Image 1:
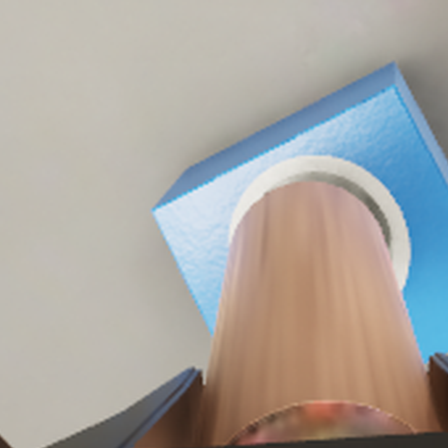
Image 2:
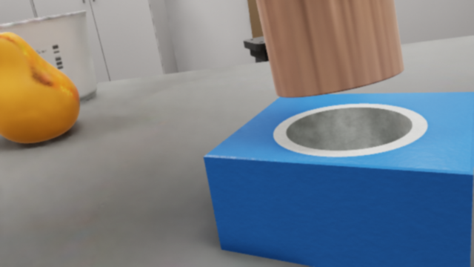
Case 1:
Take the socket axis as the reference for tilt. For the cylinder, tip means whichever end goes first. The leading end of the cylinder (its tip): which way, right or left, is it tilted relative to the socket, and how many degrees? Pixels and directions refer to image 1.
Left, 7.8°

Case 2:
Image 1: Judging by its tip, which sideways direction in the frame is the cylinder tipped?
Left

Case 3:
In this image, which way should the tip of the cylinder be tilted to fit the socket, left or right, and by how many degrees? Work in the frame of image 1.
Right, 7.8 degrees

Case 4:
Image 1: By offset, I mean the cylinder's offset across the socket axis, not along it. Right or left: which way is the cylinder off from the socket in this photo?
It's off to the left.

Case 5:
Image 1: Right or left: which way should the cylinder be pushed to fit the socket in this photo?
It should be pushed to the right.

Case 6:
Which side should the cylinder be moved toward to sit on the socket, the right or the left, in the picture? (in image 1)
right

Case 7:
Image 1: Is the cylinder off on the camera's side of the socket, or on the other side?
the camera's side

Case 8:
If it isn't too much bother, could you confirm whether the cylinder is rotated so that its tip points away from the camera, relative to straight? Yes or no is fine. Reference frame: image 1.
Yes

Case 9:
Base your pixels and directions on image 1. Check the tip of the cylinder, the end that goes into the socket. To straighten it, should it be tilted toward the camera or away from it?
Toward the camera
